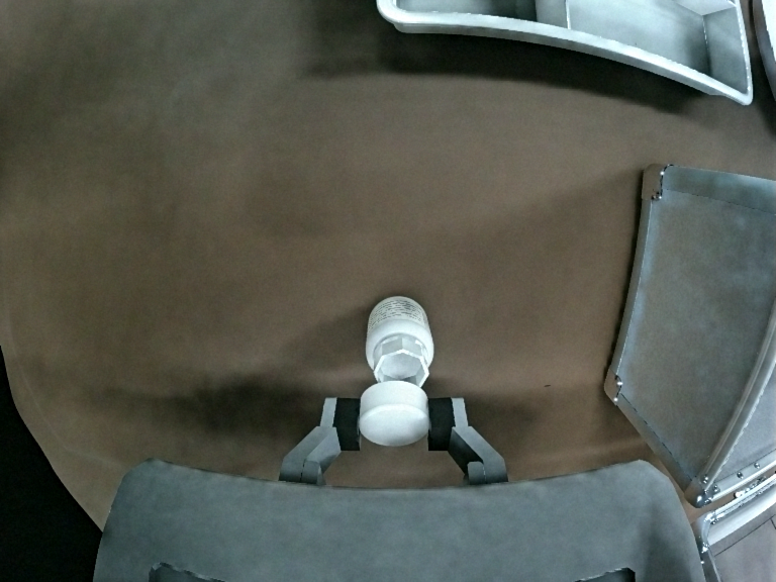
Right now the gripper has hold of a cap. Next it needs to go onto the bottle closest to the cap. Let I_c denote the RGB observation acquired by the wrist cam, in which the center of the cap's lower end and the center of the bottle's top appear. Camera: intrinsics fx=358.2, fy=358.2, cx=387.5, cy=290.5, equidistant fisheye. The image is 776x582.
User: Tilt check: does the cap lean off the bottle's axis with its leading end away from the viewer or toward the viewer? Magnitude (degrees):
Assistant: toward, 12.8 degrees

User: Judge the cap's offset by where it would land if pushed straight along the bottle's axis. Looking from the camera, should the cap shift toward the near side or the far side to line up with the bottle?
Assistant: Near side

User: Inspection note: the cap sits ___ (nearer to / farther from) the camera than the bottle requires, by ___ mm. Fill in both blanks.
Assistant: Farther from, 11 mm

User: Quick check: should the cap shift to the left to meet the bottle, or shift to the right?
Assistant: It should shift to the right.
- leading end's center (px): [394, 402]
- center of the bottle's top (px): [401, 373]
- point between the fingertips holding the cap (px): [394, 405]
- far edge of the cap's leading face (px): [395, 422]
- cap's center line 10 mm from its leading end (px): [394, 420]
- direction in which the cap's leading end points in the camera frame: [0.00, -0.54, 0.84]
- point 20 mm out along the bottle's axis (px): [403, 401]
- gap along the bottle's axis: 6 mm
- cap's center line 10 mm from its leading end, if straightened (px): [394, 417]
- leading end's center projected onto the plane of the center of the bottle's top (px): [393, 394]
